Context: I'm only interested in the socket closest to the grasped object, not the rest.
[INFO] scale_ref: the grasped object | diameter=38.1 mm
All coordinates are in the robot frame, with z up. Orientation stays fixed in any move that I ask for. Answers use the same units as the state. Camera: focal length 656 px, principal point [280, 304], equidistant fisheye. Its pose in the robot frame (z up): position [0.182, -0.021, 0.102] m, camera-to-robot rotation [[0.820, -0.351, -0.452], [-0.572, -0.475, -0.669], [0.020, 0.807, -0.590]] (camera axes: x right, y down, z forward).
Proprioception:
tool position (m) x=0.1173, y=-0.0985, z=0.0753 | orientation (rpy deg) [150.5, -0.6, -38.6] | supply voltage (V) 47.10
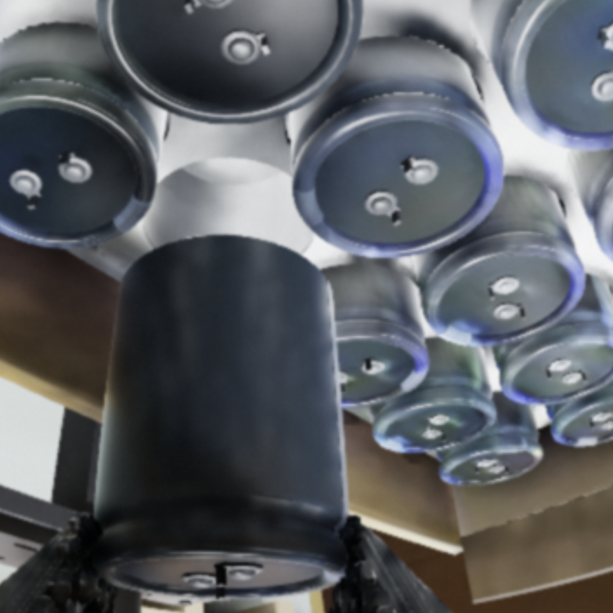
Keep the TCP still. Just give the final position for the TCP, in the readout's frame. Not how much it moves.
x=0.1173, y=-0.0985, z=0.0753
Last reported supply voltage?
47.10 V
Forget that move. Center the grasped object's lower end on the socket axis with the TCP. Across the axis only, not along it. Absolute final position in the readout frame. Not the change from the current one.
x=0.1083, y=-0.1095, z=0.0753
